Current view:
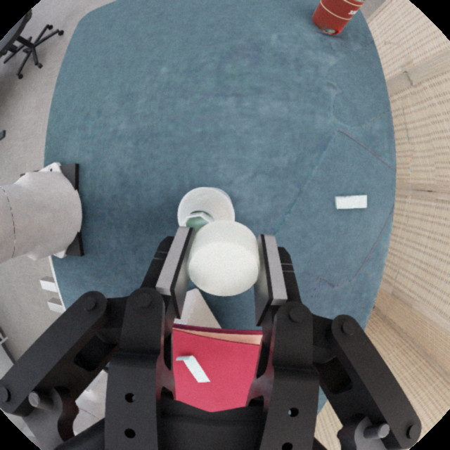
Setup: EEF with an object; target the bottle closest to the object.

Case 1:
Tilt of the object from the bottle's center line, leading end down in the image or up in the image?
Up
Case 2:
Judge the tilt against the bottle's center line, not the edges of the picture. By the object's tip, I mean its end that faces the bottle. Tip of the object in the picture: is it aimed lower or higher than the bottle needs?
higher
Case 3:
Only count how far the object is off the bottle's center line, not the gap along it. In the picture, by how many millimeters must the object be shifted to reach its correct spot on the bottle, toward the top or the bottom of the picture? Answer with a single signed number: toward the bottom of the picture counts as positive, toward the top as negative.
+2 mm
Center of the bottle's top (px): [196, 231]
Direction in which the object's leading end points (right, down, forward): [0.04, -0.48, 0.88]
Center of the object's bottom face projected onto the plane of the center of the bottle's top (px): [225, 228]
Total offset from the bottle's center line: 22 mm
